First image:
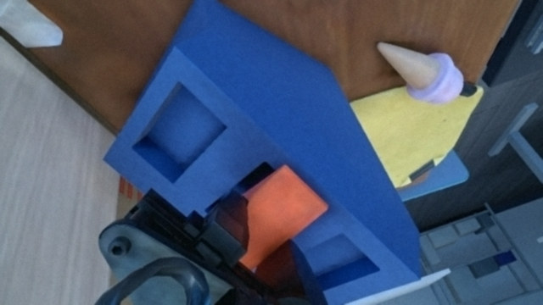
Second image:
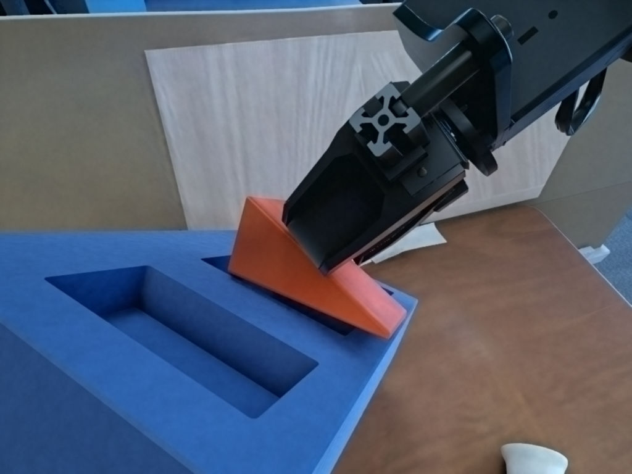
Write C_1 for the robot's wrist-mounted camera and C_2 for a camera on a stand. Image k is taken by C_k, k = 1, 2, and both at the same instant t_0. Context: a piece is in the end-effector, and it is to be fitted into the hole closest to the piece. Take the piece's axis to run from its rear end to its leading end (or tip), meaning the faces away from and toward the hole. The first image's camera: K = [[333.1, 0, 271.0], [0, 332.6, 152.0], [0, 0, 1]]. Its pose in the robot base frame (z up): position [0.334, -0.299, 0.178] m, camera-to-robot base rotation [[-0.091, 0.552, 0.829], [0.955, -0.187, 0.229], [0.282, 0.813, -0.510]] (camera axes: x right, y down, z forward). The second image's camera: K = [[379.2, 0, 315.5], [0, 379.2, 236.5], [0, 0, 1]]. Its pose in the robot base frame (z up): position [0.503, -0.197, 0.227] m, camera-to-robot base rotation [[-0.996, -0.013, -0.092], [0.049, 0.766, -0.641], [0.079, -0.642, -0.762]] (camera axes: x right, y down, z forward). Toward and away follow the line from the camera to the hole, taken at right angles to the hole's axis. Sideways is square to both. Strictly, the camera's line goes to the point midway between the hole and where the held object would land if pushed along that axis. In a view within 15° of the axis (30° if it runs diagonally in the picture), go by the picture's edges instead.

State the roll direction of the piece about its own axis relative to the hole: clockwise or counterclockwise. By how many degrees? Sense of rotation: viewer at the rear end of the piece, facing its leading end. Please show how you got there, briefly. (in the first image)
Across its leading end, its midline runs from [249, 188] to [291, 225]
Matched to the hole, that would run from [249, 188] to [291, 225]
So it's rolled about 0°
=> 0 degrees

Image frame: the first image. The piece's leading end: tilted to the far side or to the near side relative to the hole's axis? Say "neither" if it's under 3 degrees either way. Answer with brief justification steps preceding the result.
If it were straight, the piece would be seen about 47° from end-on
It's seen about 51° from end-on
Its rear end leans 51 - 47 = 4° to the far side, so its leading end points to the near side
=> Near side

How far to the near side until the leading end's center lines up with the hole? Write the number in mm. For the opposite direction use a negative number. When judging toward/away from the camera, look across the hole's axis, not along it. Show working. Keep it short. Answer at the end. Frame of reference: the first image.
The first image: leading end at [270, 207], hole at [252, 206]
The second image: leading end at [318, 295], hole at [287, 288]
Let g be the gap along the axis, d the offset away from the first image's camera, and s the offset to the right in the first image
s ≈ 8.6 mm
In the first image it looks -4.3 mm out along the axis: 0.75 g + 0.67 d - 0.02 s = -4.3
In the second image it looks 10.7 mm across the axis (right is positive): -1.0 d - 0.01 s = 10.7
Solving: g = 4.1 mm, d = -10.8 mm
=> -10.8

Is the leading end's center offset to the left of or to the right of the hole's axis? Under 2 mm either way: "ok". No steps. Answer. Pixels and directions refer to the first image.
Right
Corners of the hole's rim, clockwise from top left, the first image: [203, 210], [264, 160], [309, 202], [242, 243]
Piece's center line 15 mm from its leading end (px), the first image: [259, 229]
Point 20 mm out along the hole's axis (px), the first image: [237, 233]
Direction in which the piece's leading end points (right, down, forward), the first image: [0.35, -0.58, 0.73]
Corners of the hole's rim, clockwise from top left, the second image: [199, 258], [245, 253], [370, 315], [346, 337]
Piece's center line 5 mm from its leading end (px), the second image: [322, 282]
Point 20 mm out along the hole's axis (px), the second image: [306, 238]
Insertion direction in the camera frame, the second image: [-0.35, 0.92, 0.16]
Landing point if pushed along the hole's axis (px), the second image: [313, 306]
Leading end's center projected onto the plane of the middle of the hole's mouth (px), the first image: [273, 201]
